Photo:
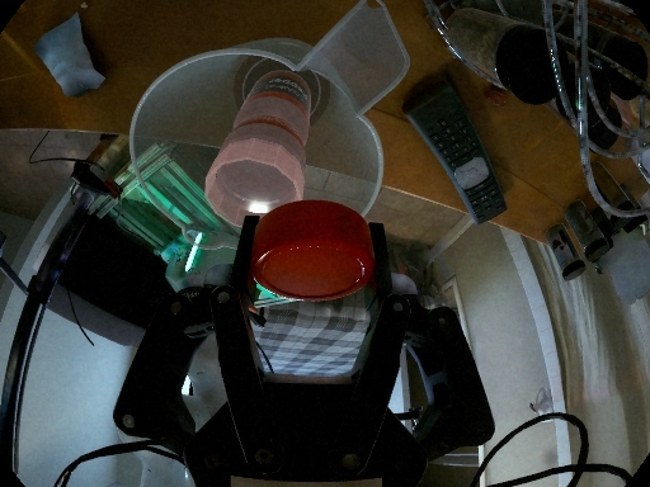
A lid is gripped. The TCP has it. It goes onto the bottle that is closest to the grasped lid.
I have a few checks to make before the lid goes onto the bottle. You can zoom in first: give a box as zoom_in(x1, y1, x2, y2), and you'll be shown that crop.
zoom_in(140, 90, 470, 420)
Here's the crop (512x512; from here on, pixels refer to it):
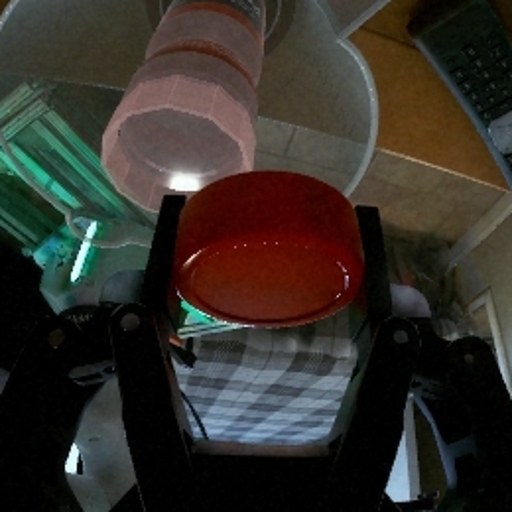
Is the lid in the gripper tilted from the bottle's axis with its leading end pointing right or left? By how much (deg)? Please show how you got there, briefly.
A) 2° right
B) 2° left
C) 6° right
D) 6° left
Leading end at (267, 233)
10 mm back along its center line: (267, 261)
If it were straight, that would be at (266, 261)
The difference has a component of 0.9 px right
At about 3.43 px/mm, that's 0.9 / 3.43 = 0.3 mm
Its rear end leans asin(0.3 / 10) = 2° that way, so its leading end points left
Final answer: B
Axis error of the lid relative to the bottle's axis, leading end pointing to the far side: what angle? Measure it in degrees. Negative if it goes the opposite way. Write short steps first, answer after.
If it were straight, the lid would be seen about 53° from end-on
It's seen about 52° from end-on
Its rear end leans 53 - 52 = 1° to the near side, so its leading end points to the far side
Final answer: +1
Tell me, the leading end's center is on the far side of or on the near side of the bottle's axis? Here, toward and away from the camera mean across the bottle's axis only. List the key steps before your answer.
Leading end at (267, 233), bottle at (174, 168)
Gap along the axis ≈ 14.2 mm
Pushed straight on, it lands at (269, 199)
Its miss has a component of 17.2 px to the far side
Scale that way ≈ 2.2 px/mm
Offset = 17.2 / 2.2 = 7.8 mm
Final answer: far side
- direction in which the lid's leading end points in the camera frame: [-0.03, -0.80, 0.61]
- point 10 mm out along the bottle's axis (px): (167, 192)
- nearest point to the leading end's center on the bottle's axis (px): (165, 203)
